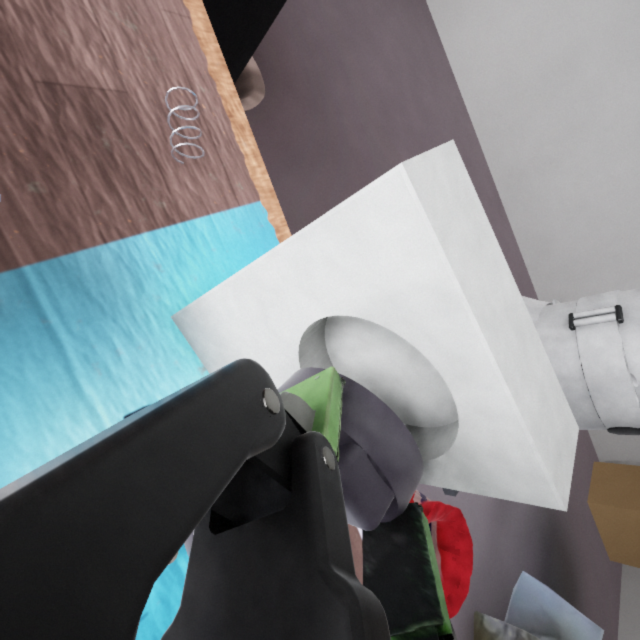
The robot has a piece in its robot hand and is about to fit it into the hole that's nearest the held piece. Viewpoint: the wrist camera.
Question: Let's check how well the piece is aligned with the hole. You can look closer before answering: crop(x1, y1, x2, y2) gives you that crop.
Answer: crop(190, 210, 560, 580)
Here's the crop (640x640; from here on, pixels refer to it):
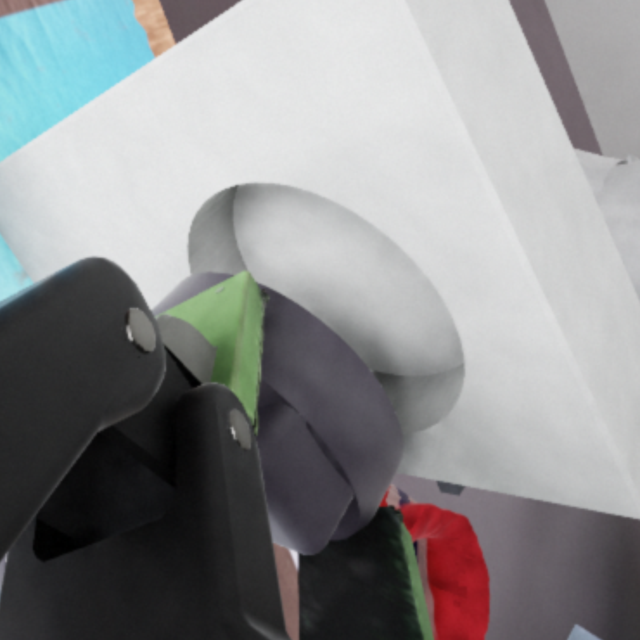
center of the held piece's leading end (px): [275, 378]
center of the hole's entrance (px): [306, 316]
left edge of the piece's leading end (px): [174, 292]
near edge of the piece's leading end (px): [322, 320]
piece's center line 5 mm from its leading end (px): [262, 395]
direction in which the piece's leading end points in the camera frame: [0.60, -0.53, 0.60]
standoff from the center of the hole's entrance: 3.1 mm
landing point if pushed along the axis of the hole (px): [282, 369]
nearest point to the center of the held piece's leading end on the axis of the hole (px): [298, 326]
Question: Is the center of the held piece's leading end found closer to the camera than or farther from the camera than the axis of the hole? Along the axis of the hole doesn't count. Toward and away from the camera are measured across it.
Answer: farther
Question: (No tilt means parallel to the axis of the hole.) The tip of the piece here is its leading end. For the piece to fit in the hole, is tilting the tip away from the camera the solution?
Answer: Yes
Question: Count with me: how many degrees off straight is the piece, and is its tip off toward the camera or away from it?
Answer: 3 degrees, toward the camera.
